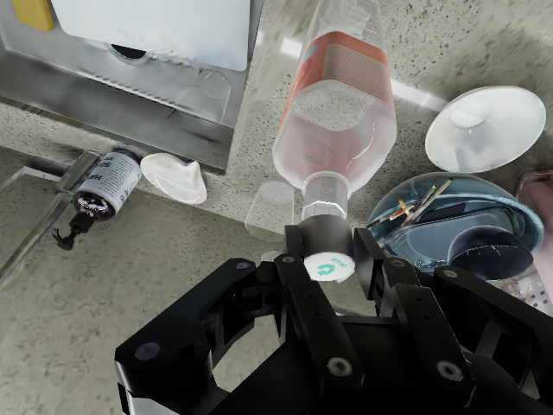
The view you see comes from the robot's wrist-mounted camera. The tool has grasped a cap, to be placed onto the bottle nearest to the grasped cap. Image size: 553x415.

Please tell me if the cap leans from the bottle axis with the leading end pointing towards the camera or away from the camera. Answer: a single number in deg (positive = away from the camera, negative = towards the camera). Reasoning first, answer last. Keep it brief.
Leading end at (322, 232)
20 mm back along its center line: (325, 262)
If it were straight, that would be at (319, 262)
The difference has a component of 0.4 px towards the camera
At about 0.98 px/mm, that's 0.4 / 0.98 = 0.4 mm
Its back end leans asin(0.4 / 20) = 1° that way, so its leading end points away from the camera
Answer: +1
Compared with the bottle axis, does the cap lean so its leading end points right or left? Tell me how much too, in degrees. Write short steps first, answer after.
Leading end at (322, 232)
20 mm back along its center line: (325, 262)
If it were straight, that would be at (319, 262)
The difference has a component of 5.7 px right
At about 1.9 px/mm, that's 5.7 / 1.9 = 3.0 mm
Its back end leans asin(3.0 / 20) = 9° that way, so its leading end points left
Answer: 9 deg left
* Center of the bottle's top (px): (323, 216)
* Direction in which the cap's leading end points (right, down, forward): [0.02, -0.74, 0.67]
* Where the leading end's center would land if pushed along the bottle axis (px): (323, 216)
